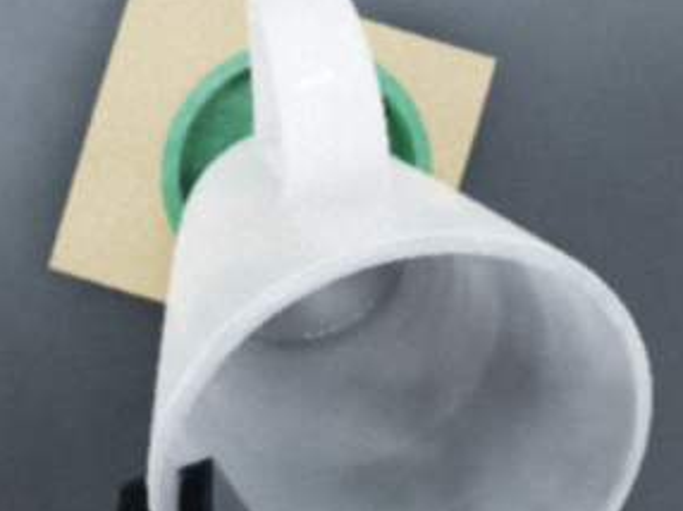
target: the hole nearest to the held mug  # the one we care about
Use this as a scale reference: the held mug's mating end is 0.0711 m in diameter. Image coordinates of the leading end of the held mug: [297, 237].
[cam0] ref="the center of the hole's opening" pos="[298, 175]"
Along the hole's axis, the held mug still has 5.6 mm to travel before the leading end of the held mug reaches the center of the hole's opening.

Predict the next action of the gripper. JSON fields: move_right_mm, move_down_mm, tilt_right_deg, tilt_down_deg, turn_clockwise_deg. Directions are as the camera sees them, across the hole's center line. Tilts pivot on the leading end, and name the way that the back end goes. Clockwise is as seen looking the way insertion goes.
{"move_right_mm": 1.1, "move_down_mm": -17.9, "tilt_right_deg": -2, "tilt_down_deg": -5, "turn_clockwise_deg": 0}
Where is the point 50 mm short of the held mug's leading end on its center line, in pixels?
[328, 302]
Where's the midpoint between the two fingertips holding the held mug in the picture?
[191, 508]
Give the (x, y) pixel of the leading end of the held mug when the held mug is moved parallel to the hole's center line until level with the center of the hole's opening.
[295, 233]
